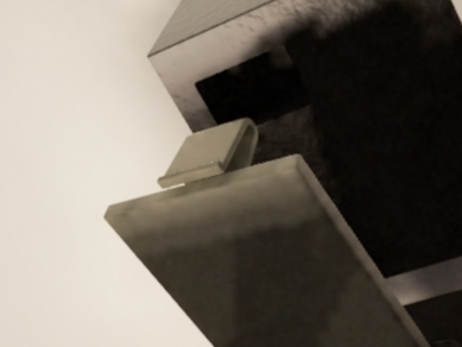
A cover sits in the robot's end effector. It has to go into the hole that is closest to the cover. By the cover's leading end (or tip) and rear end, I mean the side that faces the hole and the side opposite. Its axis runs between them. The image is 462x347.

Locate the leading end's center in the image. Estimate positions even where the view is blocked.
[223, 130]
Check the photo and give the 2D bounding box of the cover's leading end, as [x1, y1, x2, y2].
[187, 111, 260, 148]
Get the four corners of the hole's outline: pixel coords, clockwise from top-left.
[192, 83], [282, 44], [314, 103], [224, 138]
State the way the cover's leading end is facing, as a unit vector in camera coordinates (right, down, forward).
[0.27, -0.63, 0.73]
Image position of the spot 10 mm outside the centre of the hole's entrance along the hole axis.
[241, 126]
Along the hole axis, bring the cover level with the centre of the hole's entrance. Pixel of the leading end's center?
[240, 85]
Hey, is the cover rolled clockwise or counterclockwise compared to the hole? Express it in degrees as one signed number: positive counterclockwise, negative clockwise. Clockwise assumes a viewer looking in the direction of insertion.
0
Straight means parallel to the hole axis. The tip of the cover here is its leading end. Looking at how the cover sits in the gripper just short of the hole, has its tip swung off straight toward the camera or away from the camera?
Its tip has swung 14° toward the camera.
